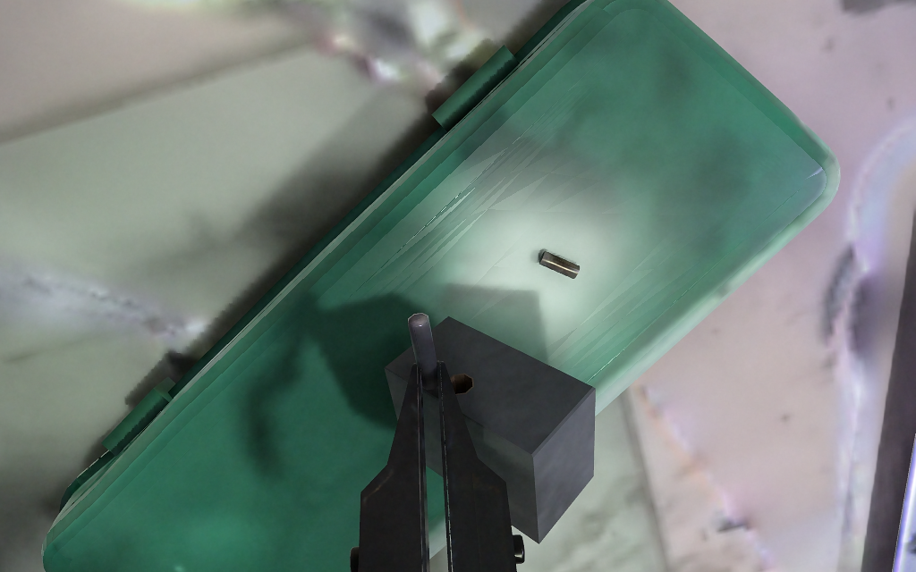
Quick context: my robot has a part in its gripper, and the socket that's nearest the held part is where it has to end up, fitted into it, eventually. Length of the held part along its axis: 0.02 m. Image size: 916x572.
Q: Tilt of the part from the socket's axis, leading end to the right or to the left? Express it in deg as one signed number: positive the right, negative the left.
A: 0
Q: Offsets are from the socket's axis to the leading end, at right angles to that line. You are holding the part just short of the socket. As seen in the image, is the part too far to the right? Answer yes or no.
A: No
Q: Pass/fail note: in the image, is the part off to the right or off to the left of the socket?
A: Off to the left
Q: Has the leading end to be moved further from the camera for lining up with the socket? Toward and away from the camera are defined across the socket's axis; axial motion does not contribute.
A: yes
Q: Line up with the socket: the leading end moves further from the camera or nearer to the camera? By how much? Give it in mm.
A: 2.1 mm further
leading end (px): (431, 383)
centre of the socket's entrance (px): (459, 384)
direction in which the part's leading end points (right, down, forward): [0.12, 0.79, 0.60]
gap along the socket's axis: 4.2 mm
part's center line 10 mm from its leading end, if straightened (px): (424, 352)
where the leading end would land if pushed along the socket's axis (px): (433, 395)
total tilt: 0 degrees
